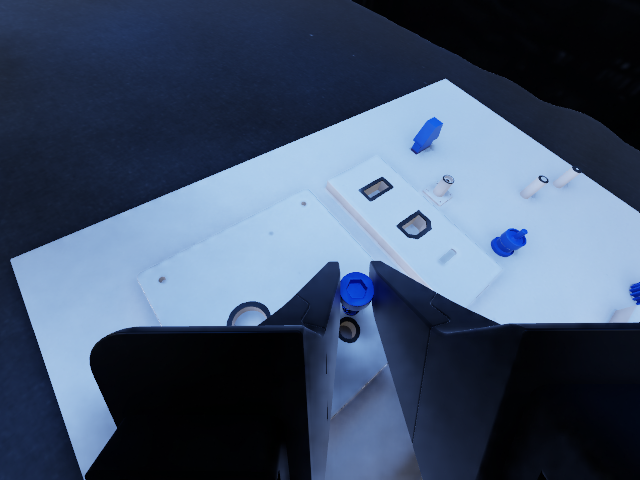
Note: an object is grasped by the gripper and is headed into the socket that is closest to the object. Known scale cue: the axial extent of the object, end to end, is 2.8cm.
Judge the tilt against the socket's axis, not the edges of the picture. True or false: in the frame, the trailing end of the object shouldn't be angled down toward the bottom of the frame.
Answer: True
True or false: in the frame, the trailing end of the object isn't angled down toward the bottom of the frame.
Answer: False
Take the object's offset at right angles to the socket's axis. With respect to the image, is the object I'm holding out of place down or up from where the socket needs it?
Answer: up
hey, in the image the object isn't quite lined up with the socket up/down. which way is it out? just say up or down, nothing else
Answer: up
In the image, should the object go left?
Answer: No
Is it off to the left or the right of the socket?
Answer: left
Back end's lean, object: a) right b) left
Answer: b
